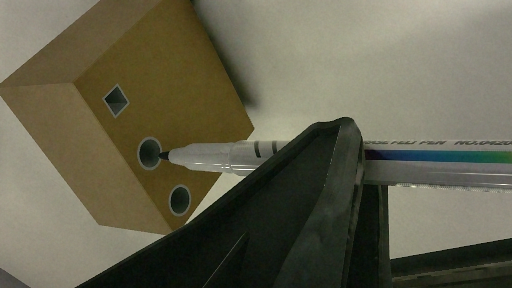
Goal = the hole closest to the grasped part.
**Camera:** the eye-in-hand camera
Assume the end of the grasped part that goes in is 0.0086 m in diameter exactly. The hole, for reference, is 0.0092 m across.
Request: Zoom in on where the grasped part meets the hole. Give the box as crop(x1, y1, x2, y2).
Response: crop(120, 90, 250, 220)
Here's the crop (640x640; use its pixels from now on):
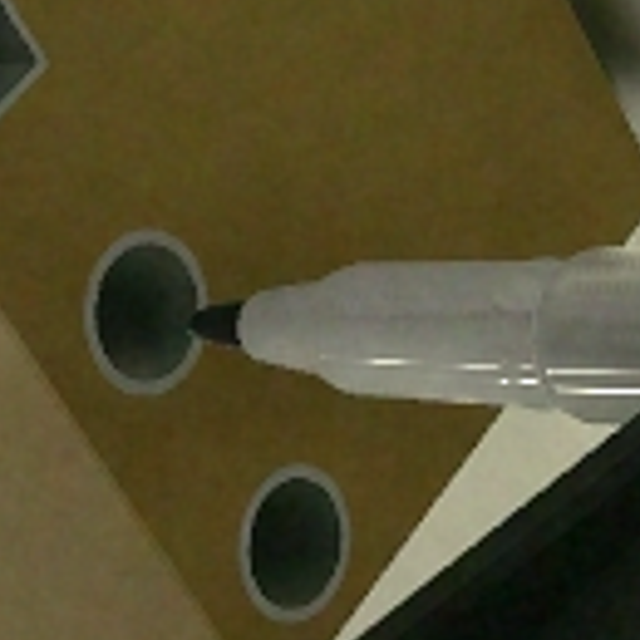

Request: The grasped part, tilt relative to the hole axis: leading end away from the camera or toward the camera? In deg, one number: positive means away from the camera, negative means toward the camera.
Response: 5

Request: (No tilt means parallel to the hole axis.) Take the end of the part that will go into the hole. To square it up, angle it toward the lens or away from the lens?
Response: Toward the lens
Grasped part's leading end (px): (194, 323)
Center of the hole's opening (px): (147, 312)
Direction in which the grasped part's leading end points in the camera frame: [-0.74, -0.01, 0.67]
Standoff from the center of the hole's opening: 4 mm
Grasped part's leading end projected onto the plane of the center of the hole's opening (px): (150, 321)
